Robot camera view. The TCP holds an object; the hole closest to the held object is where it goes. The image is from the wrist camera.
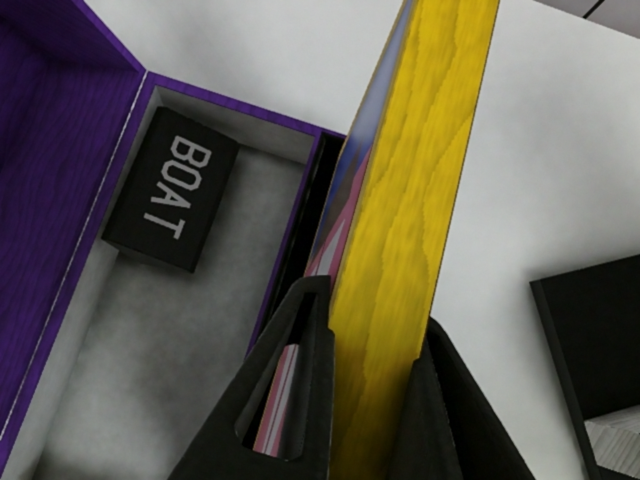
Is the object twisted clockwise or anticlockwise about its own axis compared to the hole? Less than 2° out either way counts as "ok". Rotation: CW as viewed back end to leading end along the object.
ok
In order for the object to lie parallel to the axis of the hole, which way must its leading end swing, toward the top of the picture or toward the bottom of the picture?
up
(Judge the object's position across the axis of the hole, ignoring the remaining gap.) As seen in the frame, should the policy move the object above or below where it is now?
Above
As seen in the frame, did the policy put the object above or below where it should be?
Below
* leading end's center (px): [302, 355]
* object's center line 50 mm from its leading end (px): [319, 345]
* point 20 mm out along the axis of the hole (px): [295, 343]
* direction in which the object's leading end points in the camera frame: [-0.13, 0.25, 0.96]
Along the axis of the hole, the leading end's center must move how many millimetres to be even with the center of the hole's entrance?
Can't tell exactly when looking along the axis: roughly 0 to 17 mm. A side view would help.
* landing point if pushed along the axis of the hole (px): [299, 355]
